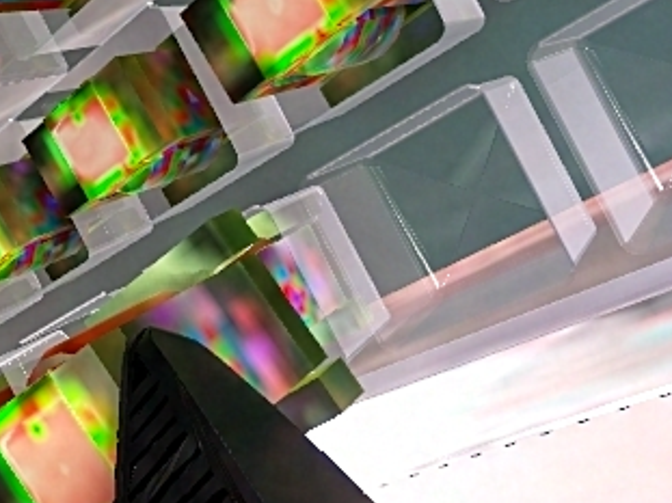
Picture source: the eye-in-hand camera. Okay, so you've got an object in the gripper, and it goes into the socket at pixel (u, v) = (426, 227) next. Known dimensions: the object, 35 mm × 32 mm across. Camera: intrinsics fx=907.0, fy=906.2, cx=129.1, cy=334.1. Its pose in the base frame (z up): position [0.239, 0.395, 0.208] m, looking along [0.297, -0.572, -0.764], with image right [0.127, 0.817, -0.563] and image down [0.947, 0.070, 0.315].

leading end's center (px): (242, 336)
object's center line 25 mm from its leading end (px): (167, 388)
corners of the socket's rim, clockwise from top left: (292, 182), (475, 77), (582, 279), (385, 356)
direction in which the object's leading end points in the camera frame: [0.55, -0.31, 0.77]
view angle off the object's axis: 33°
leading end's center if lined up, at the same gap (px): (346, 285)
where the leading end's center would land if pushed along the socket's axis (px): (334, 274)

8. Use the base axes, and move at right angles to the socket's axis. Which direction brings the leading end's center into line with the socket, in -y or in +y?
+y

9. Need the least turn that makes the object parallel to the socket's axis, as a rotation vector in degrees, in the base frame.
[1, 0, 0]

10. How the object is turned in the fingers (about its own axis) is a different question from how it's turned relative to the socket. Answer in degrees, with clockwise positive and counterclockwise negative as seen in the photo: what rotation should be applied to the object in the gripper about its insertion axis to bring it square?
+6°

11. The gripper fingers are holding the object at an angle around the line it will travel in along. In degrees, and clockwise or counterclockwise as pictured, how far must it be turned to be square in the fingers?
6 degrees, clockwise

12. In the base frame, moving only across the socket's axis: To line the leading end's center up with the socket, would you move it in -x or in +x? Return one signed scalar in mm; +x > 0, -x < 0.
-10

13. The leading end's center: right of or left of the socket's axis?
left

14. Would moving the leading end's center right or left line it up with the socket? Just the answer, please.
right

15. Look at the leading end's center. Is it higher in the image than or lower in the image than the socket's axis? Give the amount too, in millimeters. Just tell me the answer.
lower, 13 mm

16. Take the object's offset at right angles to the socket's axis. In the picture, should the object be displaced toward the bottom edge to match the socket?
No

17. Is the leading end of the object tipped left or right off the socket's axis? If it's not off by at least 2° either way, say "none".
none

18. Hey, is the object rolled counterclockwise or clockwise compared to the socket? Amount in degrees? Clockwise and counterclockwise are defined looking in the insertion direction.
counterclockwise, 7°

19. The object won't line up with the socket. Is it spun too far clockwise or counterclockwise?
It's spun 7° too far counterclockwise.

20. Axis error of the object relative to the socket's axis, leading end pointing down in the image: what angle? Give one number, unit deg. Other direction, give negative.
0

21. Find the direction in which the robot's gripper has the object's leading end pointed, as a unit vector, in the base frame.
[0.00, -0.02, -1.00]
